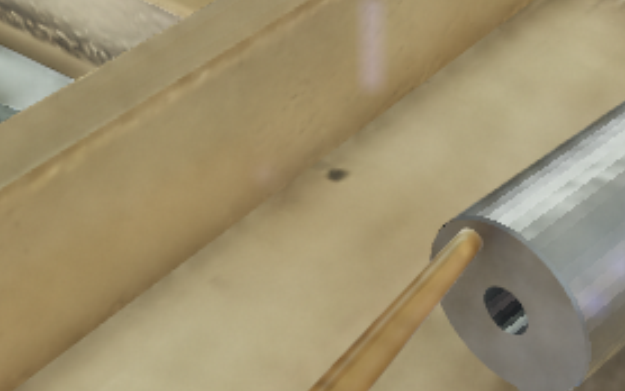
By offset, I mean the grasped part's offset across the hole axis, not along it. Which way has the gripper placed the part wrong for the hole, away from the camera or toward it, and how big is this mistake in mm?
Toward the camera, 5.0 mm.
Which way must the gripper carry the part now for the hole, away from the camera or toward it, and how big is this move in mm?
Away from the camera, 5.0 mm.
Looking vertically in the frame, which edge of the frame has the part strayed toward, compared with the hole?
The top edge
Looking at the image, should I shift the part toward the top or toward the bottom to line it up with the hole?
Shift it toward the bottom of the image.
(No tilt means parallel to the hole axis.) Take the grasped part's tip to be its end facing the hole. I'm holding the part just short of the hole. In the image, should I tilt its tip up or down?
Down
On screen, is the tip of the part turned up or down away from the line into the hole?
up
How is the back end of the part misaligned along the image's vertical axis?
Tilted down
